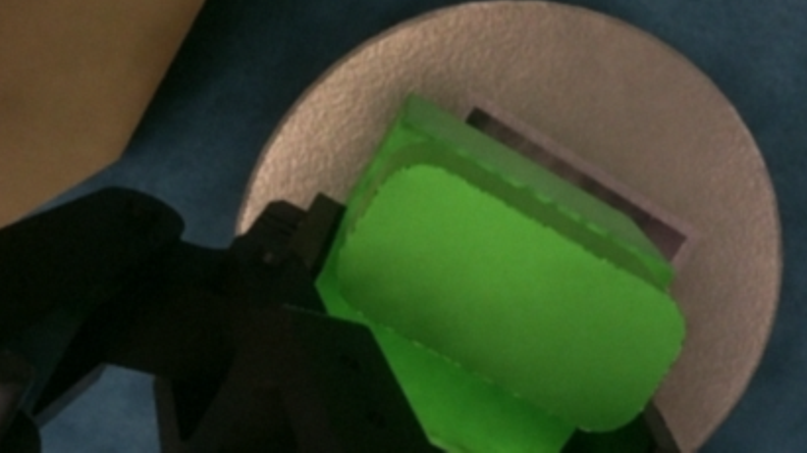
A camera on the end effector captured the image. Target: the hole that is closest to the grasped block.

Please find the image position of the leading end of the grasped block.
(457, 264)
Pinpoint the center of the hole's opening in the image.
(514, 278)
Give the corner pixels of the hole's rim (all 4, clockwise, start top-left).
(475, 105), (687, 237), (551, 439), (338, 320)
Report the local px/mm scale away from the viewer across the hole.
3.8
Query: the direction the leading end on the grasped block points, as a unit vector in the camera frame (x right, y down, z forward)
[-0.08, -0.15, 0.99]
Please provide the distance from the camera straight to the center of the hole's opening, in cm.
19.2 cm
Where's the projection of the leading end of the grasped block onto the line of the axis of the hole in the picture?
(515, 283)
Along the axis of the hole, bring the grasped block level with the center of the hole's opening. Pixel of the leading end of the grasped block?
(456, 259)
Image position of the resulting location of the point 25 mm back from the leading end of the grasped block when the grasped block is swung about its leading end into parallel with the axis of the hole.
(459, 307)
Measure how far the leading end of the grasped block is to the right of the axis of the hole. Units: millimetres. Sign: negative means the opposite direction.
-13.4
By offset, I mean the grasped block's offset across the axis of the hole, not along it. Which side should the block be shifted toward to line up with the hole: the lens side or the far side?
the far side
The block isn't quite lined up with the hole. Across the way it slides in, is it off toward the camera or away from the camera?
toward
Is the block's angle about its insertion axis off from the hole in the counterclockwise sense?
Yes.
